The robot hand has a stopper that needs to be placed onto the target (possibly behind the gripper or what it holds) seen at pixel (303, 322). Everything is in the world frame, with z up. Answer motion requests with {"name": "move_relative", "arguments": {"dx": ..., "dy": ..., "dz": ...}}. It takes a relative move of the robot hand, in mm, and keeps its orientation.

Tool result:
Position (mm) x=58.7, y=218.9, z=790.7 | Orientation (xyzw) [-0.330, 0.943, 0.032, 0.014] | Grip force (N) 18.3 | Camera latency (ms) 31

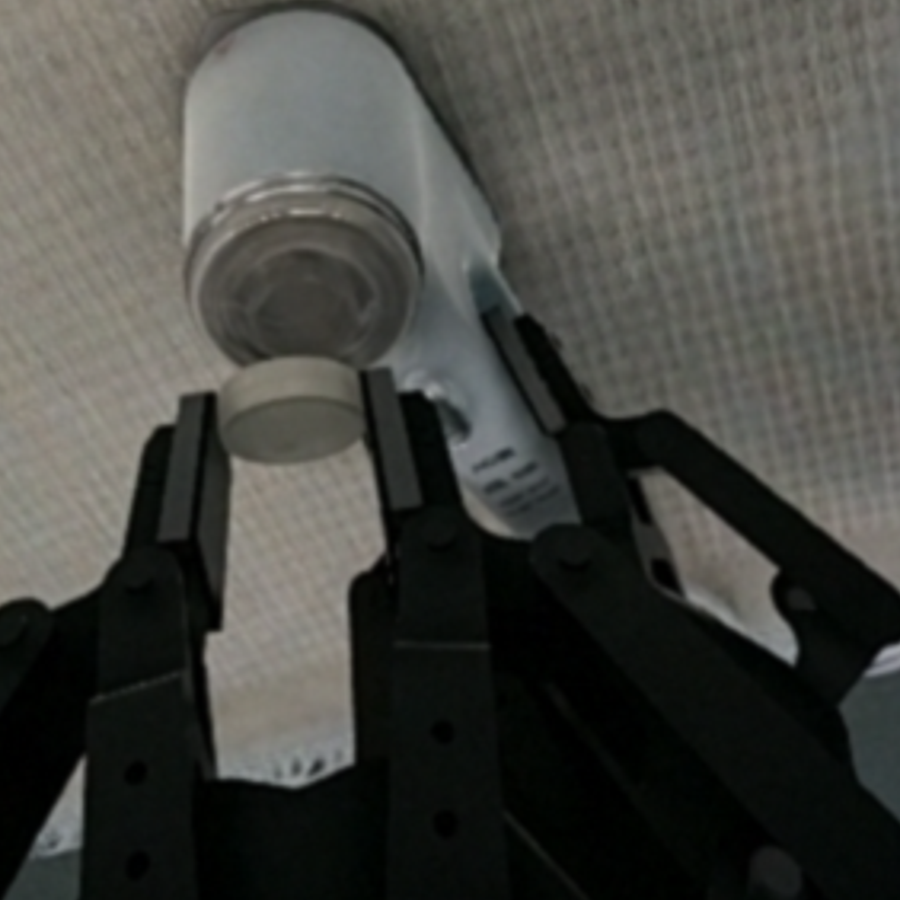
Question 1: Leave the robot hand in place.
{"name": "move_relative", "arguments": {"dx": 0.0, "dy": 0.0, "dz": 0.0}}
